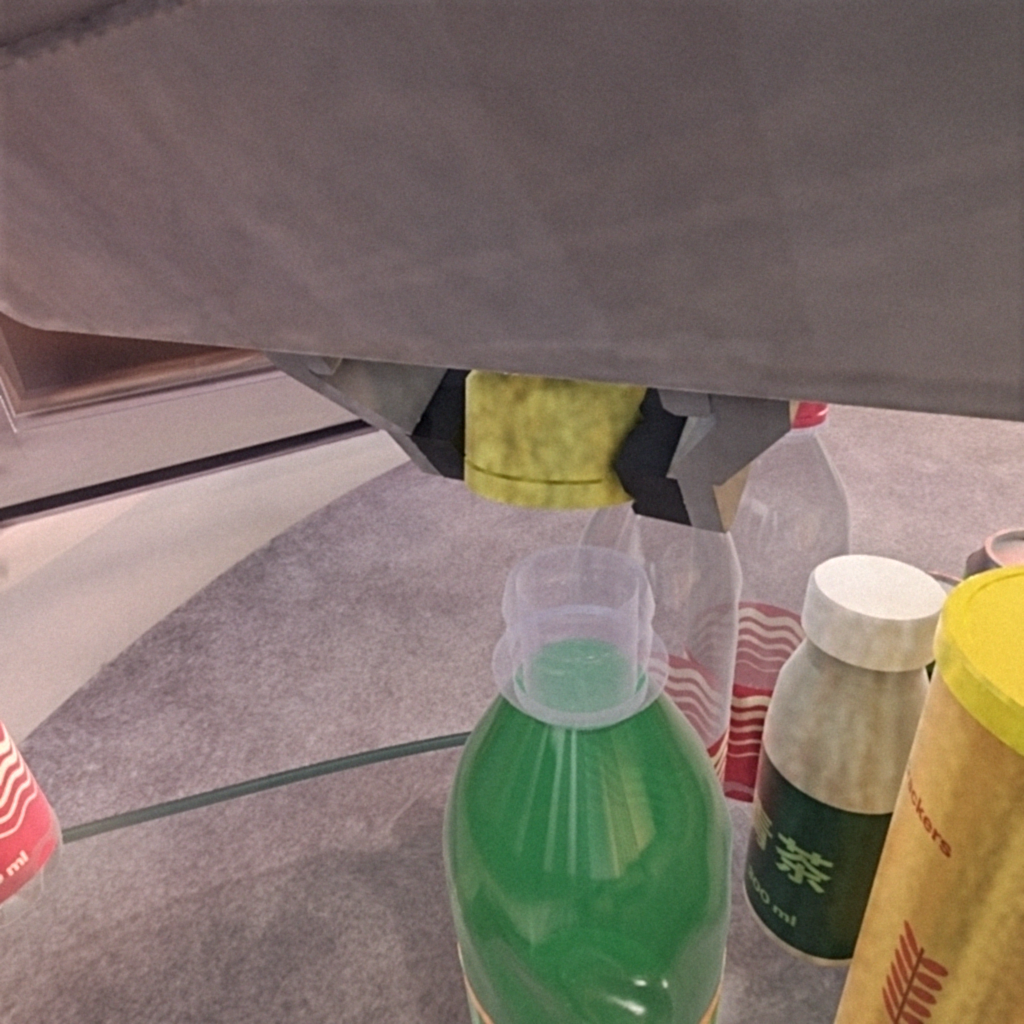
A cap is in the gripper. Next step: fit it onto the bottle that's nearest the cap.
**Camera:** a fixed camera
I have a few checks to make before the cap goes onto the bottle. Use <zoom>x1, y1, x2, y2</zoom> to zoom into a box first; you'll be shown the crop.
<zoom>350, 330, 720, 700</zoom>
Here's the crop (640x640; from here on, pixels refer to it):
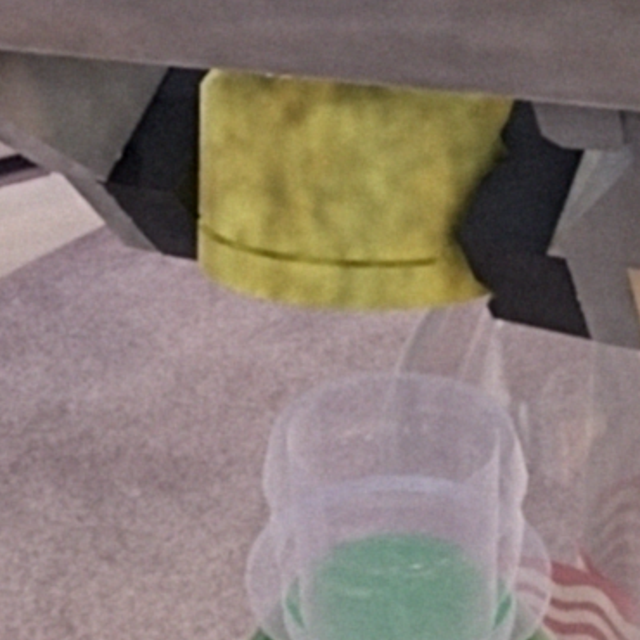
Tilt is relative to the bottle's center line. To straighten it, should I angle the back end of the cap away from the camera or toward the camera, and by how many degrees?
Toward the camera, 9 degrees
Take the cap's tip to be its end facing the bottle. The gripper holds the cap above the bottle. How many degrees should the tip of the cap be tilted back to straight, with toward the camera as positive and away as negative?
-9°
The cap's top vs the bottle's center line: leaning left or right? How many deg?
Right, 5°
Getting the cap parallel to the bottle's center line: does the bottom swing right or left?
Right
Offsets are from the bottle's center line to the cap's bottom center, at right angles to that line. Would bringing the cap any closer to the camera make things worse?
No
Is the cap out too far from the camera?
Yes
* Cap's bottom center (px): (354, 260)
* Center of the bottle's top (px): (391, 432)
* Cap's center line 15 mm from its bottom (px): (360, 109)
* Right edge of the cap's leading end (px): (511, 266)
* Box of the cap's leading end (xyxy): [199, 222, 511, 310]
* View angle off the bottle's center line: 57°
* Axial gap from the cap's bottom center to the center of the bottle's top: 17 mm
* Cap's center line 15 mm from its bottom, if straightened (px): (347, 115)
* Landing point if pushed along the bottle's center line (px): (361, 407)
